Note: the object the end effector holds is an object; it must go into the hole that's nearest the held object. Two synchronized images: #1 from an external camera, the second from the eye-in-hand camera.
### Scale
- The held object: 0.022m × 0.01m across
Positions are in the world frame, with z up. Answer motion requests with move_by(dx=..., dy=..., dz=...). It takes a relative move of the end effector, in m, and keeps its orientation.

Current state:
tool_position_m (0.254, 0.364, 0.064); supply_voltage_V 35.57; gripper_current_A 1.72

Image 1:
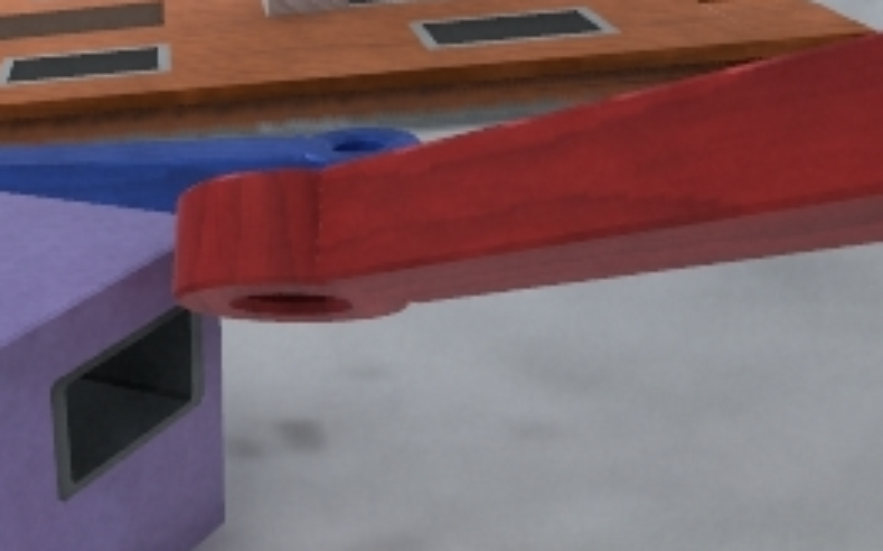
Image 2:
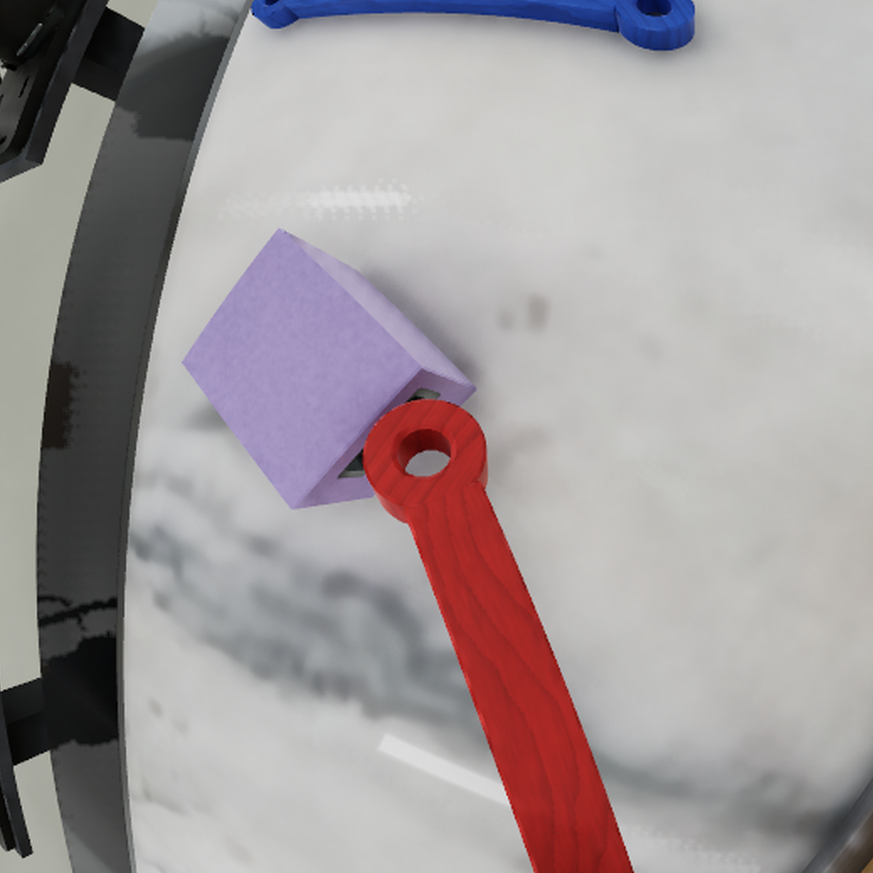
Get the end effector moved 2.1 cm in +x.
move_by(dx=0.021, dy=0.000, dz=0.000)

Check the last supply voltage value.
35.57 V
